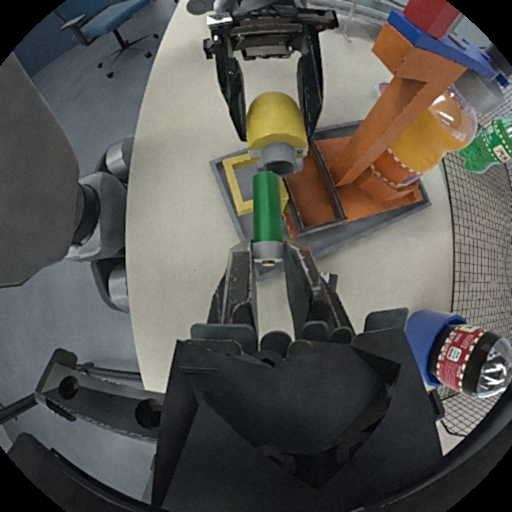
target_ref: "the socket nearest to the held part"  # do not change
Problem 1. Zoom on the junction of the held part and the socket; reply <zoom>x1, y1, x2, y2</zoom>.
<zoom>170, 100, 330, 260</zoom>
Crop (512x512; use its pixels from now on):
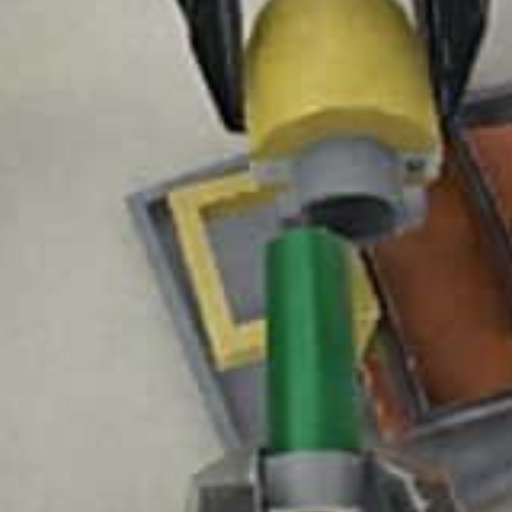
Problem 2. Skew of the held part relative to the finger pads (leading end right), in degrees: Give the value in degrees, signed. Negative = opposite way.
0
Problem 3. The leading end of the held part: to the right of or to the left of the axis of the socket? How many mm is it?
8 mm left
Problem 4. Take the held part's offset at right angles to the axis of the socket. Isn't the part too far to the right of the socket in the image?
No
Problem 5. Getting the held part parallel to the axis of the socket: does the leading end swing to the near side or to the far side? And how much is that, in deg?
1 deg to the far side
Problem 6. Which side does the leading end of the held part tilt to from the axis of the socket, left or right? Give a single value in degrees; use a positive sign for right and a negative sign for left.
1
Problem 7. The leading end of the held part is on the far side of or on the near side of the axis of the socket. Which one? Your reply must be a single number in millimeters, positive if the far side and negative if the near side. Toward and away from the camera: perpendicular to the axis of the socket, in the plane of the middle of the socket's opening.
-3
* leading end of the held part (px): (306, 247)
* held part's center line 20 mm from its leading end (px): (310, 360)
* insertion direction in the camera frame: [-0.03, -0.99, 0.16]
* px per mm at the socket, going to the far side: 3.0
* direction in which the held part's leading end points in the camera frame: [-0.02, -0.99, 0.14]
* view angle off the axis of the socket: 59 deg
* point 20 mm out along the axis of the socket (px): (360, 326)
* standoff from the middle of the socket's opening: 7 mm
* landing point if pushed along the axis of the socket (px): (304, 215)
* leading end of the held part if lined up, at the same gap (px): (354, 254)
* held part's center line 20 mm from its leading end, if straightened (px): (313, 359)
